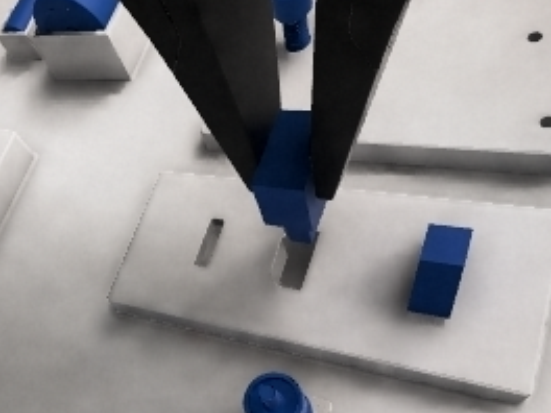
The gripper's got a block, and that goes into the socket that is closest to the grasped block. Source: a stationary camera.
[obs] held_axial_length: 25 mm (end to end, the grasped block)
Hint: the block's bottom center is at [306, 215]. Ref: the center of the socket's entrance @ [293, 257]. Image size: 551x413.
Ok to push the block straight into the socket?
No. Move the block 6.0 mm to the left and 5.9 mm nearer to the camera. Then push it straight in.
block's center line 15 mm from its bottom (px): [298, 178]
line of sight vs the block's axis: 36 degrees
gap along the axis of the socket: 9.5 mm
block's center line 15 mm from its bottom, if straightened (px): [299, 178]
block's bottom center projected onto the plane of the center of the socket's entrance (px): [310, 234]
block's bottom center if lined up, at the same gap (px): [288, 239]
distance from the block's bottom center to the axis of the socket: 8.5 mm
